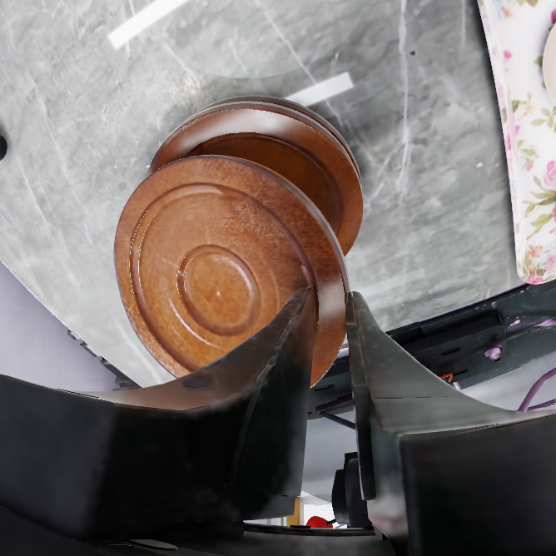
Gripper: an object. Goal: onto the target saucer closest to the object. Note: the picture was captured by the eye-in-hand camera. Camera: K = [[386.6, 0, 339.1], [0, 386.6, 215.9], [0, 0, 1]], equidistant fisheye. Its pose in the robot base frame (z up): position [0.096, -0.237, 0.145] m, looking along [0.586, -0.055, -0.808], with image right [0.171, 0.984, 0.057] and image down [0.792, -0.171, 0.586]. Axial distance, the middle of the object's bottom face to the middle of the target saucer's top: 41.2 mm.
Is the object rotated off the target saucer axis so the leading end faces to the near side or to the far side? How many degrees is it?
far side, 19 degrees

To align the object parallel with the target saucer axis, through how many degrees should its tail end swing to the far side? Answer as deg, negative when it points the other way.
19

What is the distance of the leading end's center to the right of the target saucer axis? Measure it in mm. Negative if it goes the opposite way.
-5

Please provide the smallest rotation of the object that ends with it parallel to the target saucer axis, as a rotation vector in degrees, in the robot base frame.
[-11, 27, 0]

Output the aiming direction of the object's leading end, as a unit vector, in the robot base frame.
[0.45, 0.18, -0.87]

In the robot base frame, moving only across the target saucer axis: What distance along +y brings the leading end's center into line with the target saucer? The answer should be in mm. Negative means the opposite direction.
9

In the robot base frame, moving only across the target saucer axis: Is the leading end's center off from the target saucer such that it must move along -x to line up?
yes

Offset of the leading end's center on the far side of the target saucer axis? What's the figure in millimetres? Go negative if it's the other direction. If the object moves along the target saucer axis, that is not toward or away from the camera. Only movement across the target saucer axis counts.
10
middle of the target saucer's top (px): (250, 215)
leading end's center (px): (224, 285)
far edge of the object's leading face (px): (196, 372)
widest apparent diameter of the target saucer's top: 219 px
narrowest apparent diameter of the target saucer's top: 181 px
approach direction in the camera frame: [-0.06, -0.59, 0.81]
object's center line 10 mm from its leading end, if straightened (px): (221, 302)
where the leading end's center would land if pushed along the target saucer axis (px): (238, 227)
